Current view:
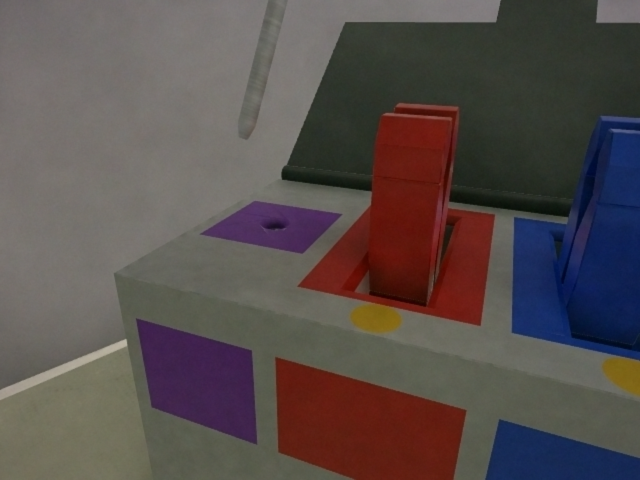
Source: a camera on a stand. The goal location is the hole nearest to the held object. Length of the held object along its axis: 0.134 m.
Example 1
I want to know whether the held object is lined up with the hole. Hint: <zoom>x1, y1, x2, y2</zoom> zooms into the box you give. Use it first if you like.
<zoom>110, 10, 370, 270</zoom>
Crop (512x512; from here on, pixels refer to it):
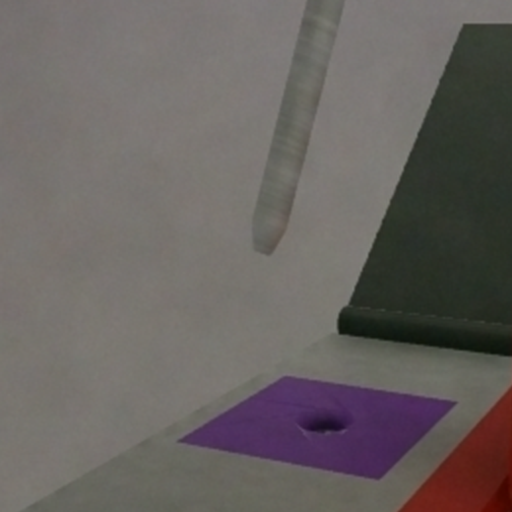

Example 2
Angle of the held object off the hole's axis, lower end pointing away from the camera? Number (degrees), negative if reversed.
-11

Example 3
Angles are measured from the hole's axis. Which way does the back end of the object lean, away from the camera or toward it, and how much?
Away from the camera, 11 degrees.

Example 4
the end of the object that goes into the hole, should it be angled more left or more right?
right

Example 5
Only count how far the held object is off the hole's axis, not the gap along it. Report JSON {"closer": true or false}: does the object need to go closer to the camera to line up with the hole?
{"closer": false}

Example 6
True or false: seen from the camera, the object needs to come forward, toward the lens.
False
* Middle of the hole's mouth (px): (325, 420)
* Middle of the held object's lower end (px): (262, 253)
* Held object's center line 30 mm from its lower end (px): (316, 38)
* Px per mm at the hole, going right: 6.2
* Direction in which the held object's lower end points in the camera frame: [-0.28, 0.94, 0.18]

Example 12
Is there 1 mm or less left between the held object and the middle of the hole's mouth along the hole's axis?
No
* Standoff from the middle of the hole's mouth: 28 mm
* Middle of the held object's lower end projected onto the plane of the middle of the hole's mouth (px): (271, 434)
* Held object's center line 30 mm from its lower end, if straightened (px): (249, 21)
